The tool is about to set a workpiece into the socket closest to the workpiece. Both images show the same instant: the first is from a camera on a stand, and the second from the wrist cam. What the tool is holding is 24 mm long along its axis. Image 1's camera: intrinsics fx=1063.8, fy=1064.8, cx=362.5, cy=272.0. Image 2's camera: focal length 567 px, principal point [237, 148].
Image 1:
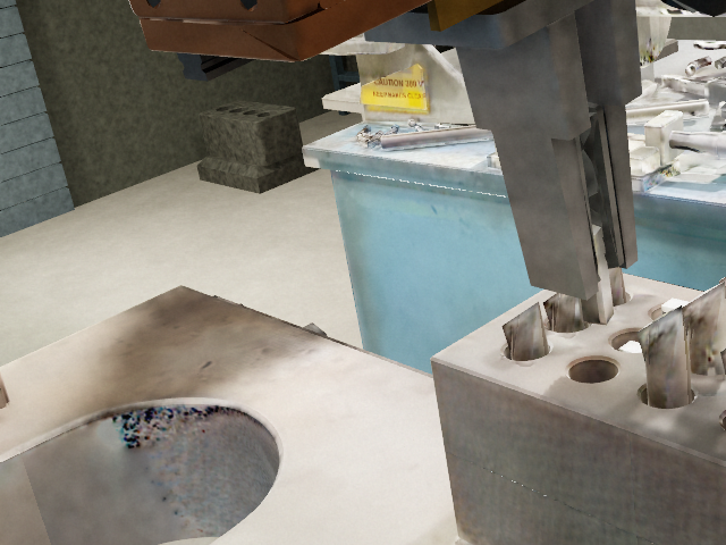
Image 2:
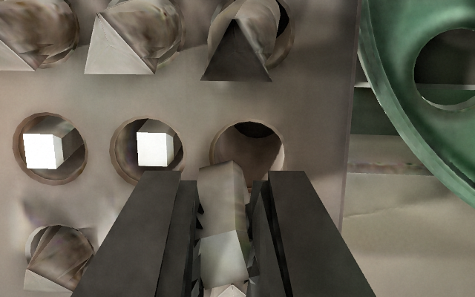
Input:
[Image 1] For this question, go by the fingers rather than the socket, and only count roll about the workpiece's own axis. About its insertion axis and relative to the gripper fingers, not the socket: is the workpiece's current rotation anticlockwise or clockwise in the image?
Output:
anticlockwise

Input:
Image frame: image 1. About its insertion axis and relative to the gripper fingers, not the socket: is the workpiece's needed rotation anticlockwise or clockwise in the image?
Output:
clockwise

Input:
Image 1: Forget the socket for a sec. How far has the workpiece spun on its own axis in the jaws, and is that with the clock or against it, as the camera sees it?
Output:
15 degrees against the clock

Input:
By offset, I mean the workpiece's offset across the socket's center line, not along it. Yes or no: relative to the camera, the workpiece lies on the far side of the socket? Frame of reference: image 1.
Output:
Yes

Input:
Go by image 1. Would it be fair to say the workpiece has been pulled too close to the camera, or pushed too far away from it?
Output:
pushed

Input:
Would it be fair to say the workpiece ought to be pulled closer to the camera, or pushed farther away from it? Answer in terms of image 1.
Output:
pulled

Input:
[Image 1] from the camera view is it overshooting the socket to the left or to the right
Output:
to the right

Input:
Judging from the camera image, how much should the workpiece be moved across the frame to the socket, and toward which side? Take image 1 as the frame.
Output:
2.0 mm toward the left

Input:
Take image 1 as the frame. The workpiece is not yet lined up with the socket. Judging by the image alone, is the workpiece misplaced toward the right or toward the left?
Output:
Toward the right

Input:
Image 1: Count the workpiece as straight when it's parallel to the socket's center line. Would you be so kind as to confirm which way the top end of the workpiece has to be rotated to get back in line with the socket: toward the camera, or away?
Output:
Away

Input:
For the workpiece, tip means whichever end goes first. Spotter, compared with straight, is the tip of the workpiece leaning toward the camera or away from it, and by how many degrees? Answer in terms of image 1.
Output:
Away from the camera, 6°
